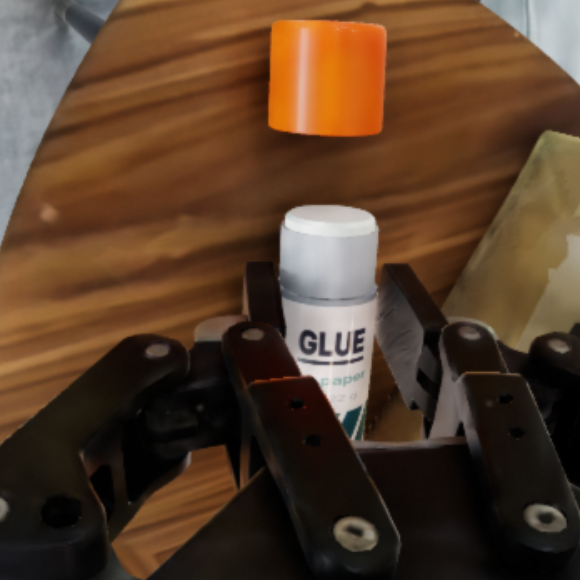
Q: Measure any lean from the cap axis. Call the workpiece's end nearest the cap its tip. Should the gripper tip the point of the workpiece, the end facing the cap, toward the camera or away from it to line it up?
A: Toward the camera
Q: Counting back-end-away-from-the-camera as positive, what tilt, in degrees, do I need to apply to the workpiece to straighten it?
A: 2 degrees
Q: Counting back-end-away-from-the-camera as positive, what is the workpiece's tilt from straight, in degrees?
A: -2 degrees
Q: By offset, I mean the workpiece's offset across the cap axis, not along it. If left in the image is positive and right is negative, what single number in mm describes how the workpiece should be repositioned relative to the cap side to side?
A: +2.4 mm
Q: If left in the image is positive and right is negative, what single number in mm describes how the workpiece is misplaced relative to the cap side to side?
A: -2.4 mm
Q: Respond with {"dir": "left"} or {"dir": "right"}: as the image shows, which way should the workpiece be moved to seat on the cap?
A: {"dir": "left"}
